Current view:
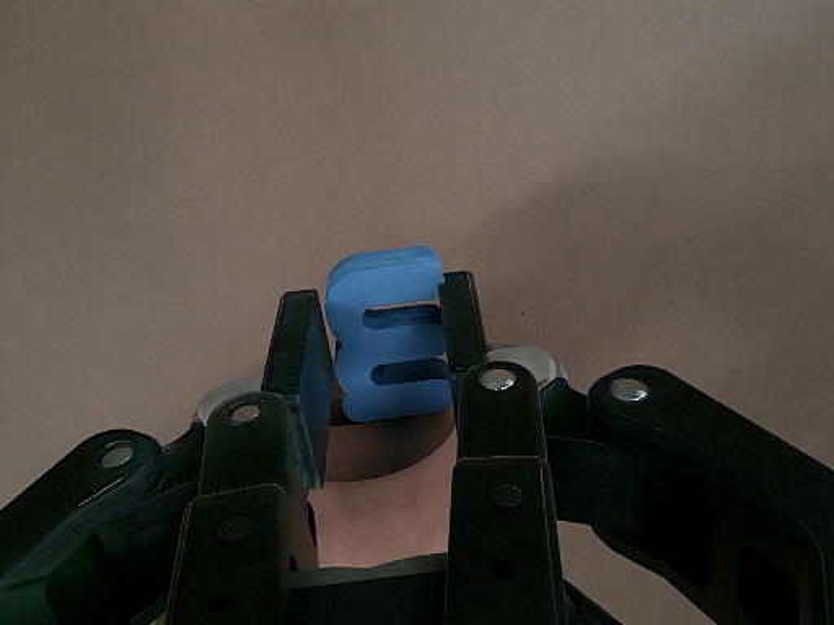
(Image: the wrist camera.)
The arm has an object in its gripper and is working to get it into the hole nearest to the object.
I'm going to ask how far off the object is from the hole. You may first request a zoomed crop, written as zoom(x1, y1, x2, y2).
zoom(140, 200, 500, 560)
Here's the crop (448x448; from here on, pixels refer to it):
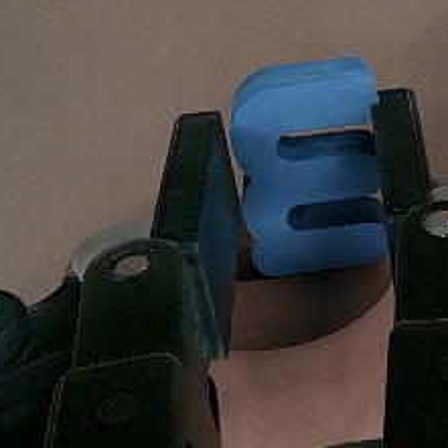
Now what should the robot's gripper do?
Move the object 9.0 mm left and 2.1 mm away from the camera. Then guide it straight in.
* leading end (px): [322, 257]
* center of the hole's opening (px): [272, 261]
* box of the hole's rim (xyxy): [197, 237, 345, 286]
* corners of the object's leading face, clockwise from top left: [261, 250], [381, 236], [386, 264], [261, 279]
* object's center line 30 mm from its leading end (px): [303, 109]
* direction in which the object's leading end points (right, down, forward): [0.09, 0.86, 0.51]
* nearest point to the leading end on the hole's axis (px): [271, 258]
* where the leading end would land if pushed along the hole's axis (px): [323, 260]
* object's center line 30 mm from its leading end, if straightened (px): [303, 109]
